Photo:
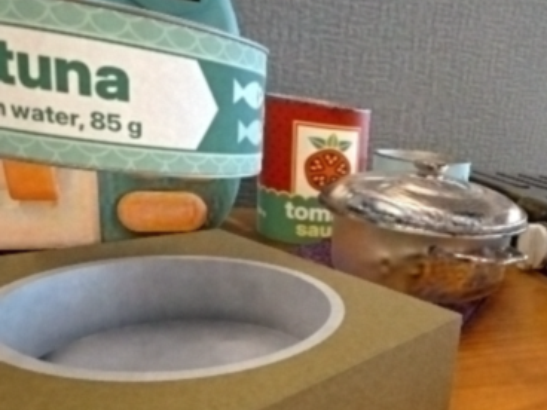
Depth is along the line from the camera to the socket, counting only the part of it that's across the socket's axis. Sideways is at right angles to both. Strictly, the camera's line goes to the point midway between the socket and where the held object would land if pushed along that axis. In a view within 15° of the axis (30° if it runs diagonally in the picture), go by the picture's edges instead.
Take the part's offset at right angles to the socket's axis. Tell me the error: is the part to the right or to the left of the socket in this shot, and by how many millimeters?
To the left, 10 millimeters
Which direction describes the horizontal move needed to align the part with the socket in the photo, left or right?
Right
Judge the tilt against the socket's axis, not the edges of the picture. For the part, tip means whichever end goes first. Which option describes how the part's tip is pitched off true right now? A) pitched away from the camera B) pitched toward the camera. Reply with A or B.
B
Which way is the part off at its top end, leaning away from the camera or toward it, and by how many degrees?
Away from the camera, 3°
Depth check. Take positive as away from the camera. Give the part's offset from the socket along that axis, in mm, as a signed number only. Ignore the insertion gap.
+29
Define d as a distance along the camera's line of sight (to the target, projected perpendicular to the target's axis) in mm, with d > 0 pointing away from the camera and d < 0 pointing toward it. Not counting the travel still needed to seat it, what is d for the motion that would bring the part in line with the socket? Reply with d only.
-29
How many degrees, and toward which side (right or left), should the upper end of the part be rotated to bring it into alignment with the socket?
2° to the left
